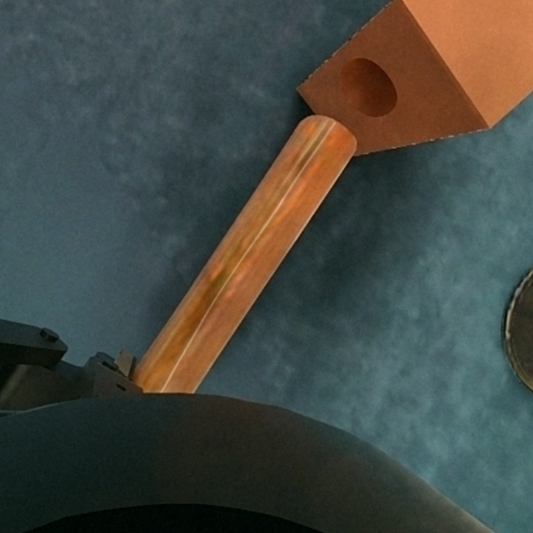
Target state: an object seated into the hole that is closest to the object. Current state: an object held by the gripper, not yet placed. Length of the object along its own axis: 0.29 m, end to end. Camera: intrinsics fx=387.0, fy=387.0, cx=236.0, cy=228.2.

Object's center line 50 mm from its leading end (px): x=251, y=250
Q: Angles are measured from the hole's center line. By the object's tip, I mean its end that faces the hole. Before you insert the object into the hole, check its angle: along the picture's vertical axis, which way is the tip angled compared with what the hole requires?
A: Up
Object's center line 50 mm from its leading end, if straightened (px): x=223, y=225
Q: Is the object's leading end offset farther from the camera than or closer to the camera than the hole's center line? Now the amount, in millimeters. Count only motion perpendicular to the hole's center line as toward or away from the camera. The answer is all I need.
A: Farther, 4.1 mm
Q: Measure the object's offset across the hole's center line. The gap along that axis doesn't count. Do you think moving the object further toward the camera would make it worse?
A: No
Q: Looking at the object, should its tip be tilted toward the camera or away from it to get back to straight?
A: toward
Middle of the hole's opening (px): x=366, y=89
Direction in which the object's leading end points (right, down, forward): [0.55, -0.83, 0.07]
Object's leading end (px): x=328, y=133
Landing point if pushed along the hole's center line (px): x=367, y=100
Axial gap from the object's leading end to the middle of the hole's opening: 18.8 mm
